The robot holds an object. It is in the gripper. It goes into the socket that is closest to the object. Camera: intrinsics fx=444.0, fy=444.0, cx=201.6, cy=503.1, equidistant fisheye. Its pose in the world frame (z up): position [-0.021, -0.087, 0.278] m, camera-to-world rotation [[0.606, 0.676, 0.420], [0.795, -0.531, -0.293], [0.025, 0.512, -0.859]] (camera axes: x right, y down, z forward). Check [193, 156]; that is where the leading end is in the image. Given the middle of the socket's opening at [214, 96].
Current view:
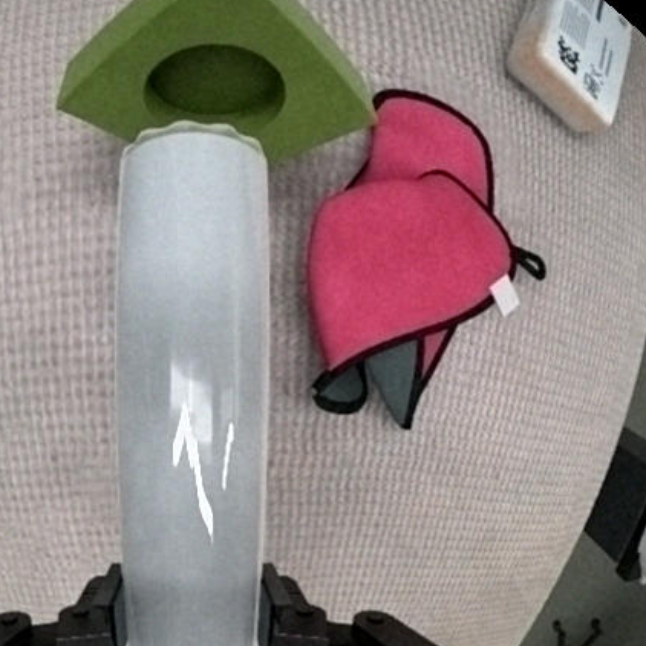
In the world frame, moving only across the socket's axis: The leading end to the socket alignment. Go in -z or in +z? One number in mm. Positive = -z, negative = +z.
+2.4
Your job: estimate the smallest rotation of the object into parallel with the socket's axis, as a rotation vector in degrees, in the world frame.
[-8, -11, 0]
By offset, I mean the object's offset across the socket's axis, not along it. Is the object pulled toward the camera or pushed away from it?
pulled
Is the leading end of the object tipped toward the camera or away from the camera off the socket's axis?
toward
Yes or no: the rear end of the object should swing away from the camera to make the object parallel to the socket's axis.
no
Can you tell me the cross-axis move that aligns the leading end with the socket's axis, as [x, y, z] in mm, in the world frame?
[5.7, 5.2, -2.4]
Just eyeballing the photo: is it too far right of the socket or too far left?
It's too far left.
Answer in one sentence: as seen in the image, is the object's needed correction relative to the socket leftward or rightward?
Its needed correction is rightward.
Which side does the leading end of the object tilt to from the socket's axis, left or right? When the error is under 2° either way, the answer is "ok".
ok
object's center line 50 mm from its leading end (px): [192, 299]
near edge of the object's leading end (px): [190, 119]
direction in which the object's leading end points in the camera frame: [0.00, -0.97, -0.26]
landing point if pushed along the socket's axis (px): [193, 90]
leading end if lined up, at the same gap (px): [217, 161]
